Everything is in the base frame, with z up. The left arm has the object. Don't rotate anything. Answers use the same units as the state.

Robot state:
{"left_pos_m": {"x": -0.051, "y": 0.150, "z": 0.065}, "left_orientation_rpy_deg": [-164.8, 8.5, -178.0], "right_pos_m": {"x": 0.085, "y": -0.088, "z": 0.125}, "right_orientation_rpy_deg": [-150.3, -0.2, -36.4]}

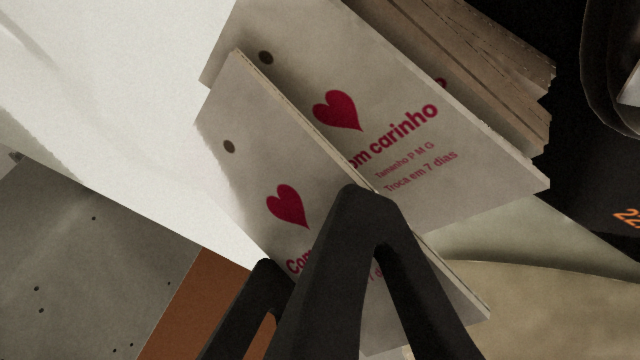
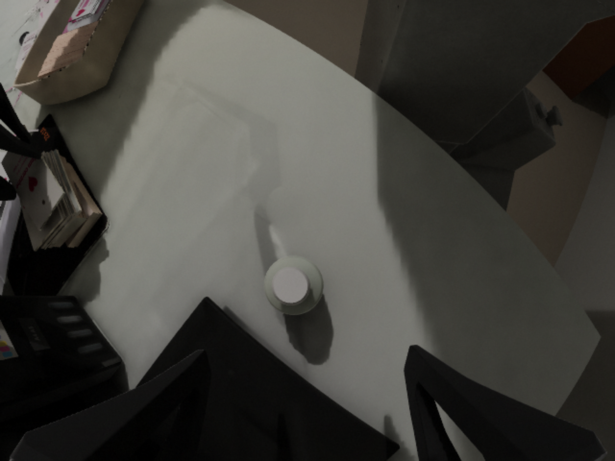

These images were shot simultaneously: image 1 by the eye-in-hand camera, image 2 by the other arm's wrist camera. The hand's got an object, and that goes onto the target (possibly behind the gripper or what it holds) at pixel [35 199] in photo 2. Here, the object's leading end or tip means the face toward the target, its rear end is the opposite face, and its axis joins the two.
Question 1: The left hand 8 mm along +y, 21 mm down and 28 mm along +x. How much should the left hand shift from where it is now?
{"x": 0.028, "y": 0.008, "z": -0.021}

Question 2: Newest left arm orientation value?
[-164.8, 8.5, -178.0]
